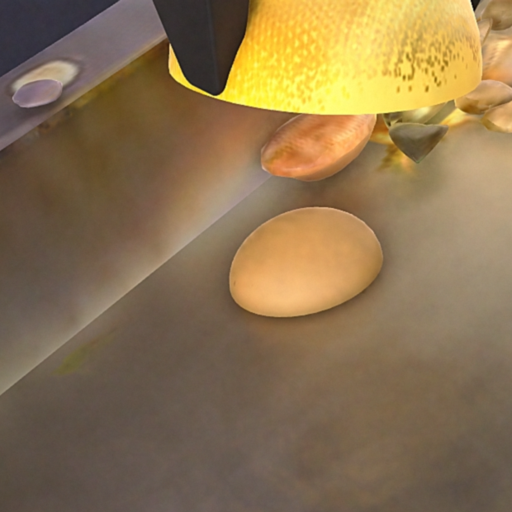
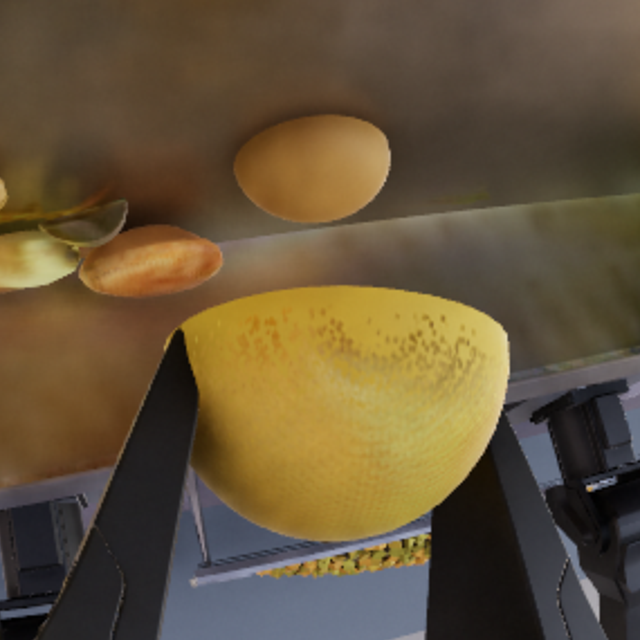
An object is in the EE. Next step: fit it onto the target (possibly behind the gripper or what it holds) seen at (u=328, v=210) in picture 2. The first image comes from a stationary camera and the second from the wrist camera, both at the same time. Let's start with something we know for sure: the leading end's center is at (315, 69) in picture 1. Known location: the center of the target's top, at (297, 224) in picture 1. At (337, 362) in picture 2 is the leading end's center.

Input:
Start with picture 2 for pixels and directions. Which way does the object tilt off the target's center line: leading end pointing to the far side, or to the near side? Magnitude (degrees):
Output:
far side, 5.5 deg

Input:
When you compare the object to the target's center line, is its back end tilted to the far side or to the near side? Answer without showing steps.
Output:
near side

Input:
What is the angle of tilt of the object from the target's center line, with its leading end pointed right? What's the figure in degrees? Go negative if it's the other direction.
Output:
14.6

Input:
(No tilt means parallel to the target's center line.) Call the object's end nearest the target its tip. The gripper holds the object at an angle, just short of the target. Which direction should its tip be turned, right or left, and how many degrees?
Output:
Left, 14.6 degrees

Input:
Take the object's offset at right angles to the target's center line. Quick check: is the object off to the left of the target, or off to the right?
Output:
It's off to the left.

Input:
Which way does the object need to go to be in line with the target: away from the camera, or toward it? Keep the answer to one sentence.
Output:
It needs to go away from the camera.

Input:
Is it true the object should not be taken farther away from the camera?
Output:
No
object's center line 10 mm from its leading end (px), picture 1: (318, 14)
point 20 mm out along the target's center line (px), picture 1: (282, 139)
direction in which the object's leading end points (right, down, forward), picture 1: [0.04, 0.88, 0.47]
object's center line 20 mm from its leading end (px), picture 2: (334, 478)
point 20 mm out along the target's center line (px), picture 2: (354, 303)
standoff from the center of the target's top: 32 mm
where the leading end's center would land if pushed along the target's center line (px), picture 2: (295, 202)
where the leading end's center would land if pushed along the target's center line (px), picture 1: (336, 211)
